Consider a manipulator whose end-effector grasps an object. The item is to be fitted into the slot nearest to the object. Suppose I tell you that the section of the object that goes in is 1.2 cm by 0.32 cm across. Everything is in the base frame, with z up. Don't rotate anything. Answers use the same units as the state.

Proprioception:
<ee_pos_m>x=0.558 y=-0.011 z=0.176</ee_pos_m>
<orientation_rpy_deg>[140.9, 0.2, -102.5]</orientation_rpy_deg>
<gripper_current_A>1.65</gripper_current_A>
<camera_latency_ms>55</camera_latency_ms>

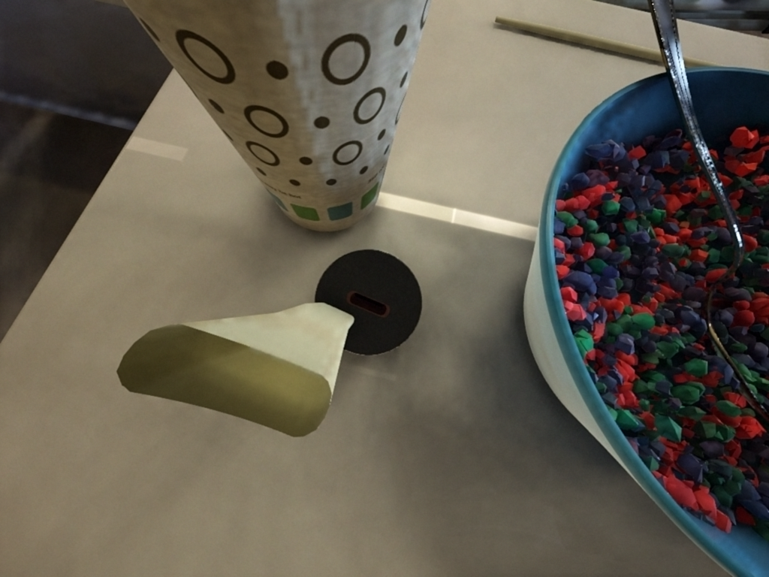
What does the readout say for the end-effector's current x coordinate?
0.558
